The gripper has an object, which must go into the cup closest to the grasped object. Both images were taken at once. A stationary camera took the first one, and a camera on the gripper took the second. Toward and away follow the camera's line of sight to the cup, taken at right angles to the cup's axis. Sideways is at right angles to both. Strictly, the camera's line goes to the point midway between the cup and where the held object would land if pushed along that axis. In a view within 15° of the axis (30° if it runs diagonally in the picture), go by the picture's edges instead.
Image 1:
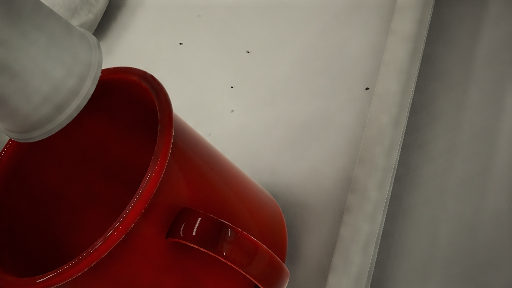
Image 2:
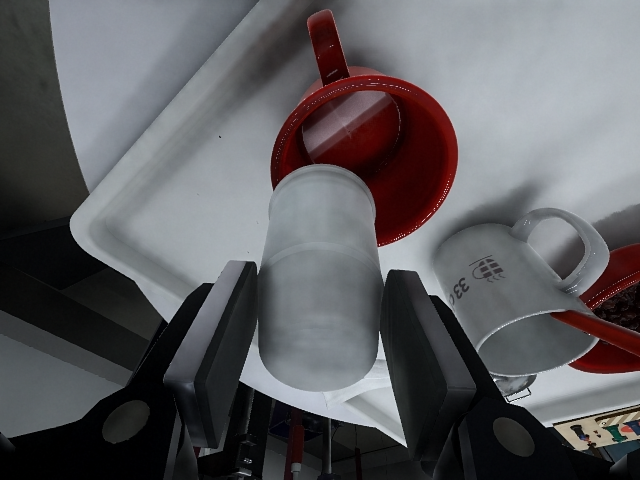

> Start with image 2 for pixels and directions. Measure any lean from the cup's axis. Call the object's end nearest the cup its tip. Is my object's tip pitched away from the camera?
Yes.
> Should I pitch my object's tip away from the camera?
No.
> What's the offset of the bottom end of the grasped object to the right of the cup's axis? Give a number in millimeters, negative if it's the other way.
-20.5
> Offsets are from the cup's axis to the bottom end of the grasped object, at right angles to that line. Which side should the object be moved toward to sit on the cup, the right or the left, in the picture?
right
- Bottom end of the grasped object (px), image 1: [51, 86]
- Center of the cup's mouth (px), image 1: [66, 173]
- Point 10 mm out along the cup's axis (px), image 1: [47, 159]
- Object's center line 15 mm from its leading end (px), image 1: [23, 62]
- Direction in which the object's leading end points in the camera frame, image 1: [0.56, 0.51, 0.65]
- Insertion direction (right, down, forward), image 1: [0.59, 0.52, 0.61]
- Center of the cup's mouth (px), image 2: [363, 181]
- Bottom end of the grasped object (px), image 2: [321, 214]
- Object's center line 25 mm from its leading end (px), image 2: [321, 248]
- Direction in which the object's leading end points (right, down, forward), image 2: [0.02, -0.56, 0.83]
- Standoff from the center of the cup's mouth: 26.4 mm
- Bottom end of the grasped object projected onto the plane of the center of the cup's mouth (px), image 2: [322, 187]
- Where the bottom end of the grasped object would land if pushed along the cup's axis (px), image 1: [100, 126]
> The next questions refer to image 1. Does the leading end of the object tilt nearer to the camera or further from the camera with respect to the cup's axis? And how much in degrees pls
3° further
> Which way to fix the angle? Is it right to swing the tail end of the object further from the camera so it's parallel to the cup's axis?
Yes
